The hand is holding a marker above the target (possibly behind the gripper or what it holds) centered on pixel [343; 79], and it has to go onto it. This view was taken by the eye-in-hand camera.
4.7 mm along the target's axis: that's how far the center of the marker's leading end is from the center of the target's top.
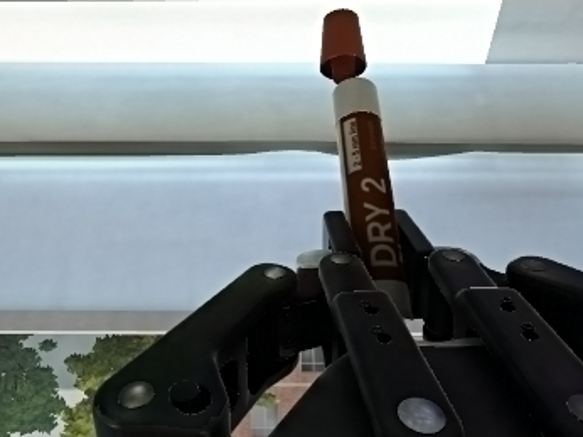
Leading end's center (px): [354, 92]
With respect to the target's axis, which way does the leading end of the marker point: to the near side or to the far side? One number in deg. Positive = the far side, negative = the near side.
+11
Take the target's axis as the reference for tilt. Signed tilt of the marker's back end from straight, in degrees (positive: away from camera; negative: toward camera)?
-11°
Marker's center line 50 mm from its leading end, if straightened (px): [361, 213]
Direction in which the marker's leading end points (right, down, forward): [-0.01, -0.87, 0.50]
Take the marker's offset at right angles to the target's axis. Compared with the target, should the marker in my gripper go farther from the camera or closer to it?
It should go closer to the camera.
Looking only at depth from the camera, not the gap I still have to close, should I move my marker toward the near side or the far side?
Toward the near side.
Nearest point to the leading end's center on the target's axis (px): [344, 90]
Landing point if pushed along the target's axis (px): [353, 81]
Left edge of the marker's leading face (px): [331, 95]
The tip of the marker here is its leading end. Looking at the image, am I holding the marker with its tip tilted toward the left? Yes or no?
Yes
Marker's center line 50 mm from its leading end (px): [369, 203]
